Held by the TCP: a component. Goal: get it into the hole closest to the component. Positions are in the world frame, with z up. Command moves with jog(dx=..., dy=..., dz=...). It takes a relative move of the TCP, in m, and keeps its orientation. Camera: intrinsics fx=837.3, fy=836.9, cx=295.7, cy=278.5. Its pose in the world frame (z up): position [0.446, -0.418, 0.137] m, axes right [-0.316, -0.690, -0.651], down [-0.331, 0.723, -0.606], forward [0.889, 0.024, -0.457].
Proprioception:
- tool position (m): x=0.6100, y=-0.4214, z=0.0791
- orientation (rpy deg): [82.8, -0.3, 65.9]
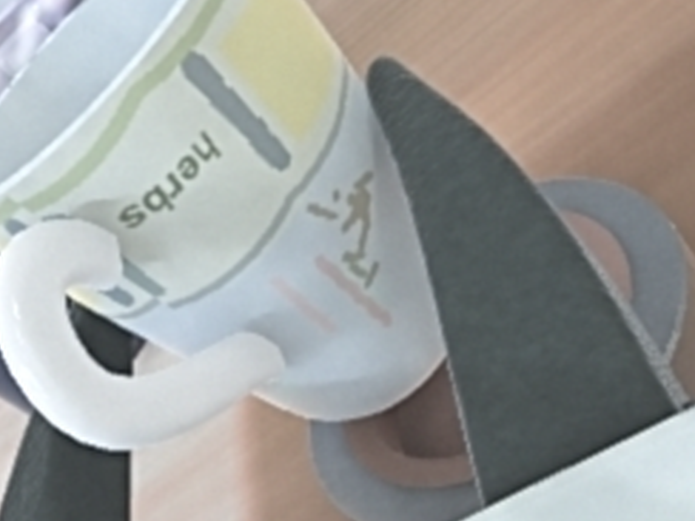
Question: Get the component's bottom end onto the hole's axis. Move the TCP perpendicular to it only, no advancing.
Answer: jog(dx=-0.0197, dy=-0.0118, dz=0.0000)
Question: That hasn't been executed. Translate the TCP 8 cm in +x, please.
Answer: jog(dx=0.0800, dy=0.0000, dz=0.0000)
